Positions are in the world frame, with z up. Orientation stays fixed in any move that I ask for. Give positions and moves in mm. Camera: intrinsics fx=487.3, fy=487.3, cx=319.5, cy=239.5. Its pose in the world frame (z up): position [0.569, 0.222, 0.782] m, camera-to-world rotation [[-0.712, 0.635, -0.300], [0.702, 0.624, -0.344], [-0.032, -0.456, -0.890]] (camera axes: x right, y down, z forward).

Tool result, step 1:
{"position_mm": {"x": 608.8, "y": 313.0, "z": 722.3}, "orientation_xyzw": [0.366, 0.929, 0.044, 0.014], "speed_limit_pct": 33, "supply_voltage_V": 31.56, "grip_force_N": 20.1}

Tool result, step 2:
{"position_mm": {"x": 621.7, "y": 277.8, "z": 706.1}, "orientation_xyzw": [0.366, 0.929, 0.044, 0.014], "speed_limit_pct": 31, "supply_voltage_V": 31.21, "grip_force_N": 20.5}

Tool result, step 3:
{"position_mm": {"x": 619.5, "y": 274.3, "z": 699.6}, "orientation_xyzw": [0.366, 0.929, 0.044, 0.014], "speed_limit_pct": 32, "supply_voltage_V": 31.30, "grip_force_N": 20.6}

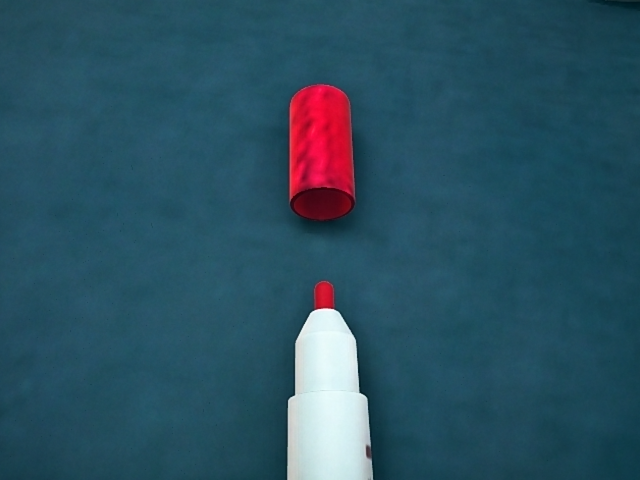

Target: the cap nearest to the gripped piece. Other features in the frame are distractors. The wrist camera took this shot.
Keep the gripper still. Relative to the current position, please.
{"x": 0.0, "y": 0.0, "z": 0.0}
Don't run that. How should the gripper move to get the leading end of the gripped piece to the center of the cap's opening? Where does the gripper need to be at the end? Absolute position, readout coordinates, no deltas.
{"x": 604.6, "y": 258.8, "z": 695.5}
